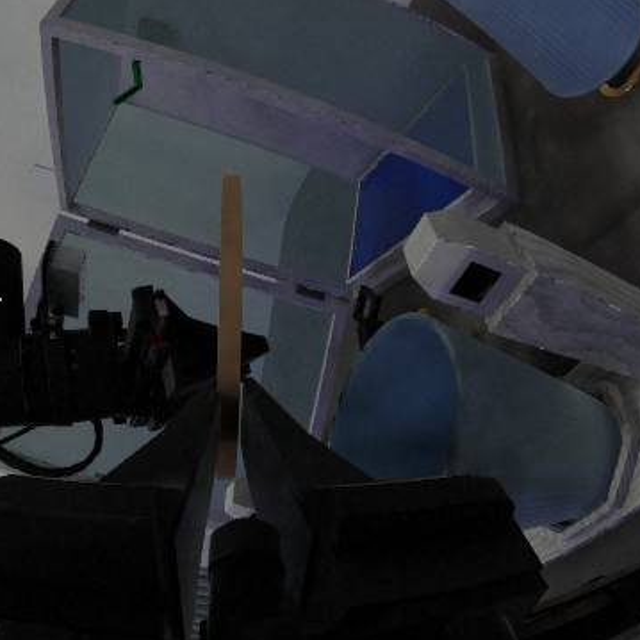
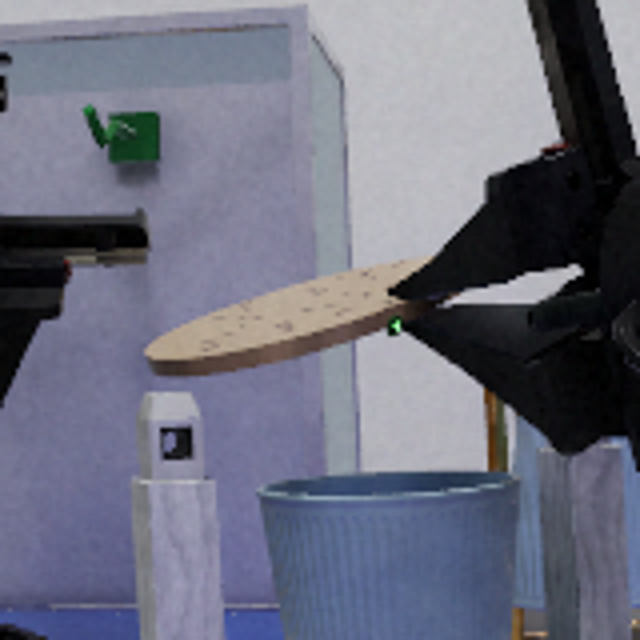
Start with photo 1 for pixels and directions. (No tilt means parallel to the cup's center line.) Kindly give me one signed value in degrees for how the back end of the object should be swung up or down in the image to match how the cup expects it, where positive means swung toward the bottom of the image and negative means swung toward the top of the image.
-15°

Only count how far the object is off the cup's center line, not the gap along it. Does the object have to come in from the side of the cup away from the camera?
Yes

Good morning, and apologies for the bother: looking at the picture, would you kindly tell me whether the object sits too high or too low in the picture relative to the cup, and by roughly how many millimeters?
Too high, by 22.8 mm

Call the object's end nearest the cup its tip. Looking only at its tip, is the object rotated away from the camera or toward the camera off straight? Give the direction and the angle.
Toward the camera, 9°

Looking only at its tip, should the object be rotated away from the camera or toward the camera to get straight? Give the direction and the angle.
Away from the camera, 9°

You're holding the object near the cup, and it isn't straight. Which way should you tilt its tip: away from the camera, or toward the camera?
away
